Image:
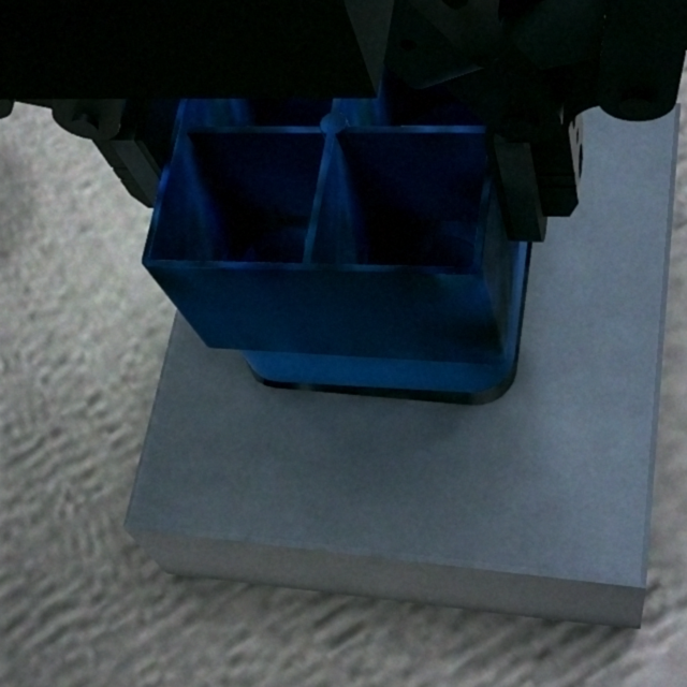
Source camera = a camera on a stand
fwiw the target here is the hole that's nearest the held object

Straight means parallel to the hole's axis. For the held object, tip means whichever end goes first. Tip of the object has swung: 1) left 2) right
2

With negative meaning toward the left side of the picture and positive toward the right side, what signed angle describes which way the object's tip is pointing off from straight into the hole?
+4°

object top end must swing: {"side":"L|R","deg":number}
{"side":"R","deg":4}
